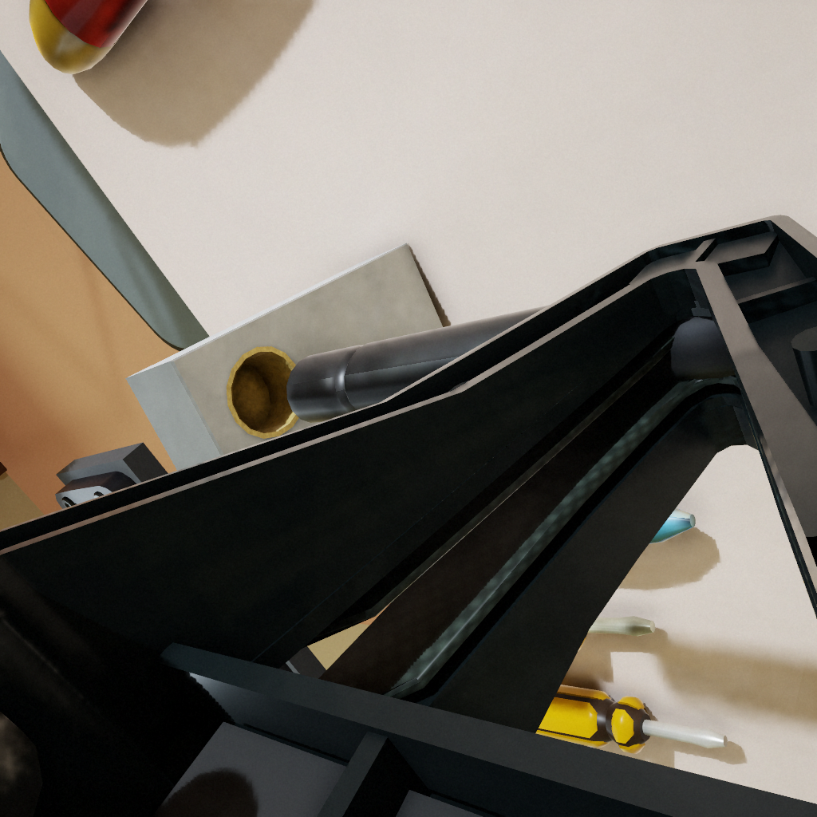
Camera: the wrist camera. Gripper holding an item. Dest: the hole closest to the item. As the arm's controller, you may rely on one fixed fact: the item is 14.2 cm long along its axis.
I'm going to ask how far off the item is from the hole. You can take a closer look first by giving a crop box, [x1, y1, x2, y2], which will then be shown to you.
[20, 310, 400, 690]
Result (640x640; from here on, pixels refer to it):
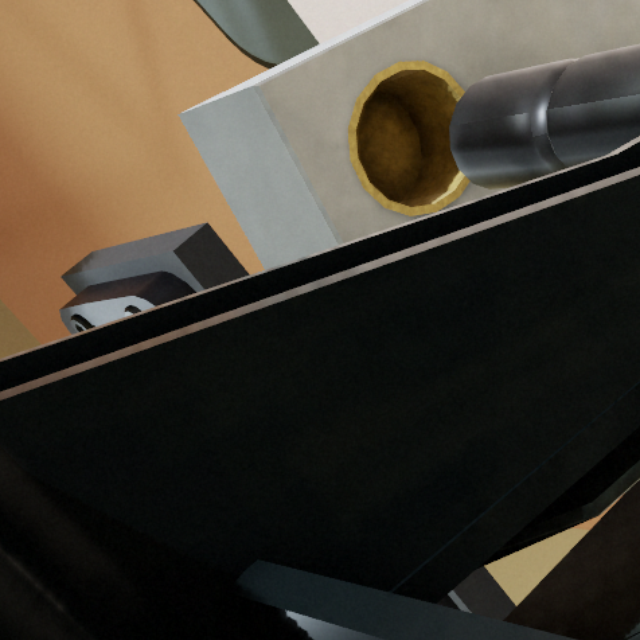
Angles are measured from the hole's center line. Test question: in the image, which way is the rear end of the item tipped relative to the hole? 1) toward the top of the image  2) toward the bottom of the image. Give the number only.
2
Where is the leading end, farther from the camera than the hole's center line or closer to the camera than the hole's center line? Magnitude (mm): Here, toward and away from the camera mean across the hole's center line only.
8.6 mm closer
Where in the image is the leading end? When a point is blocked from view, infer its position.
x=489, y=133
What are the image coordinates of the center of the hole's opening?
x=416, y=138
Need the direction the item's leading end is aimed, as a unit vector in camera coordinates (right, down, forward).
[-0.72, 0.08, 0.69]
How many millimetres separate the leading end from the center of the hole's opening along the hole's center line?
23.0 mm
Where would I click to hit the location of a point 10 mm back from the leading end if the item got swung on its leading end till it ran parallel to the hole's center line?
x=561, y=115
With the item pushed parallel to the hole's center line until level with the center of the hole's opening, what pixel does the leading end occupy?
x=355, y=168
